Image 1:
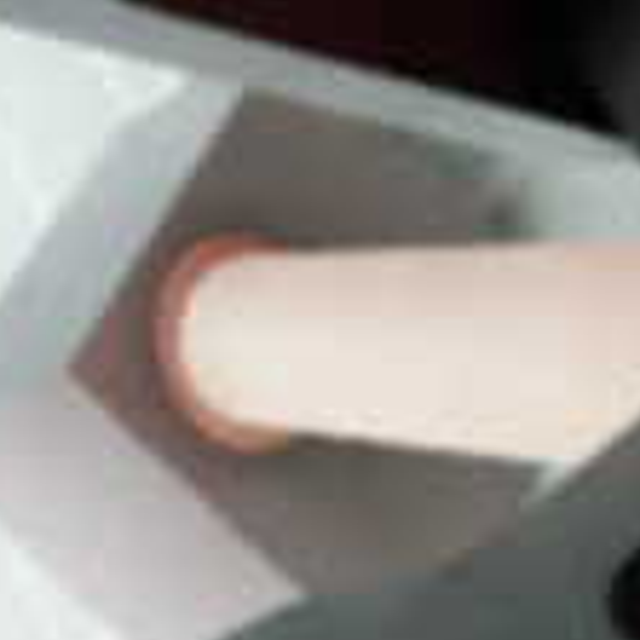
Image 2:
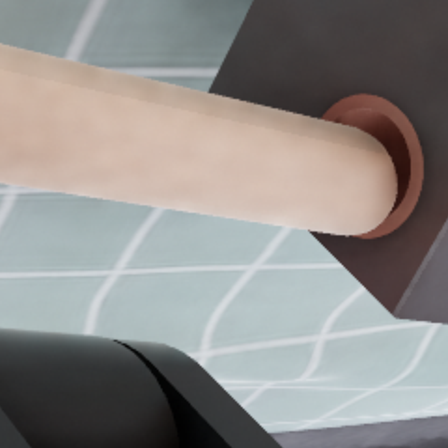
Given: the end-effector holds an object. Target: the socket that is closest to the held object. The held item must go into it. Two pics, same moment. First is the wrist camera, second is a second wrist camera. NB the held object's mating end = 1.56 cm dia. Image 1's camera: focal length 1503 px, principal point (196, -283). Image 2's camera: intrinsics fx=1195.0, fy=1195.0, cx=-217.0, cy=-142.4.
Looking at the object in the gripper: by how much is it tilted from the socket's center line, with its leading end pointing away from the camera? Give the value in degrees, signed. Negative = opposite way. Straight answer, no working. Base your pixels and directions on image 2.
12
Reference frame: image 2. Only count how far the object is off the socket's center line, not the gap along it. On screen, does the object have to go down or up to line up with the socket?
Up
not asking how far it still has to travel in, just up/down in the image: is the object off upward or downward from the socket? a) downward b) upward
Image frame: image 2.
a
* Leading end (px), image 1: (232, 337)
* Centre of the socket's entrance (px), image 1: (244, 339)
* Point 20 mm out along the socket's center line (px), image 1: (358, 297)
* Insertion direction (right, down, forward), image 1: [-0.52, 0.49, 0.70]
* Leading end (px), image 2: (355, 182)
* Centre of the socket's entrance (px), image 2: (362, 165)
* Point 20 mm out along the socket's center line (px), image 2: (257, 146)
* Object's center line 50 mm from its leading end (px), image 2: (128, 137)
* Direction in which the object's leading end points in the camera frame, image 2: [0.82, 0.25, 0.52]
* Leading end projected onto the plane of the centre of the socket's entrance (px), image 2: (365, 183)
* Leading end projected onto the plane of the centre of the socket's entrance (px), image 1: (222, 340)
